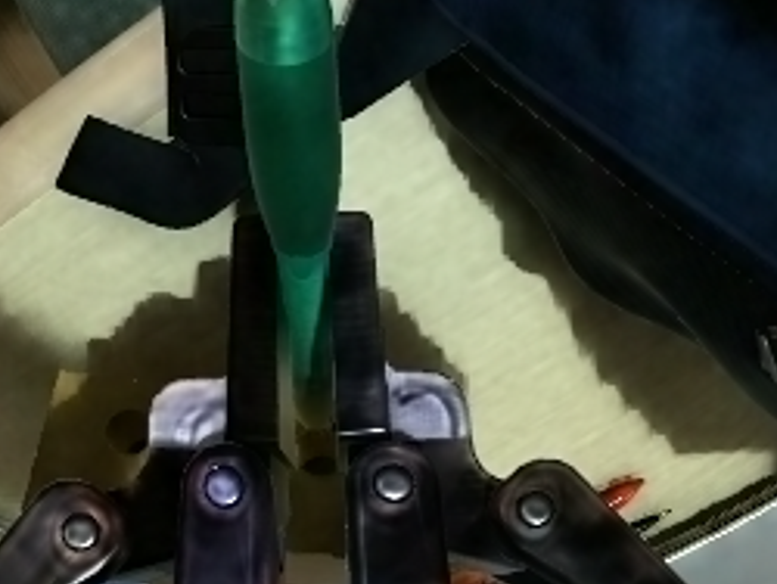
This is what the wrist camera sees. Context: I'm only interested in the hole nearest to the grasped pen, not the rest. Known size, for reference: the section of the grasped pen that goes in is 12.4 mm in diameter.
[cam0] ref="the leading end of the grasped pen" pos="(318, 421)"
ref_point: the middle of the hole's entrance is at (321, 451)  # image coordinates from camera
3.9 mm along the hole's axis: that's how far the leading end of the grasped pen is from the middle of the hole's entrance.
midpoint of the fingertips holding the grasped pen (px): (304, 239)
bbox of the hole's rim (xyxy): [295, 428, 347, 475]
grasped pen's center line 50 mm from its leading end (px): (310, 337)
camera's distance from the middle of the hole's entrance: 18.7 cm
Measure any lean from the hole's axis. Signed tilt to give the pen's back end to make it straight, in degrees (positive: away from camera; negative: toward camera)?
+4°
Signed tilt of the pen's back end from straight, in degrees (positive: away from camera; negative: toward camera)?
-4°
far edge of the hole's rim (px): (320, 427)
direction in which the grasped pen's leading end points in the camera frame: [0.03, 0.65, 0.76]
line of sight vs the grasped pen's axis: 19°
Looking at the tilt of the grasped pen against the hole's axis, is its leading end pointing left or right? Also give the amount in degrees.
right, 1°
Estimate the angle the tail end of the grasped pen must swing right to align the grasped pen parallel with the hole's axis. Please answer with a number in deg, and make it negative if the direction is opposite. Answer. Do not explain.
1
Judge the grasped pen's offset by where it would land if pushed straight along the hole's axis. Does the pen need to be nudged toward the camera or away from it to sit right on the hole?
Toward it
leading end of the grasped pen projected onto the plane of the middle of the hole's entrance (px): (318, 426)
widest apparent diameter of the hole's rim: 53 px
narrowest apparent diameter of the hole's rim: 47 px
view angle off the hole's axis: 21°
